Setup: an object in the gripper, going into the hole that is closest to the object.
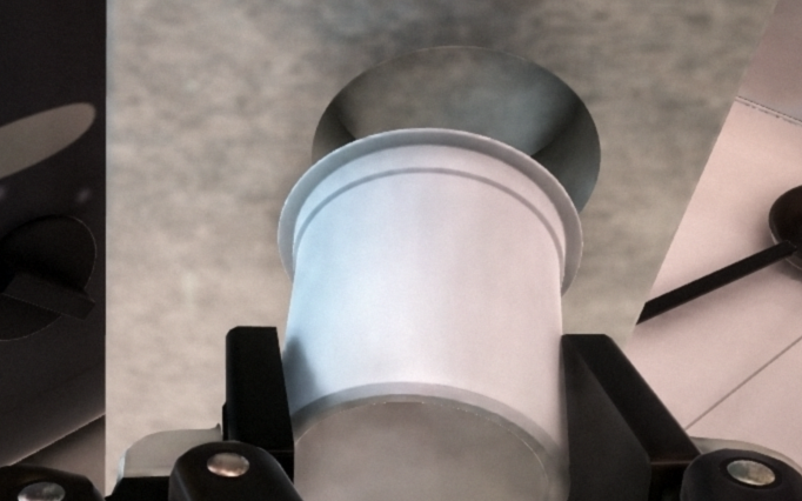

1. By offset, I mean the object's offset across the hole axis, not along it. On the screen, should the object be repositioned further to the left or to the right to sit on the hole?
It should be repositioned further to the right.
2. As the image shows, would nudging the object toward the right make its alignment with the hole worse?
No
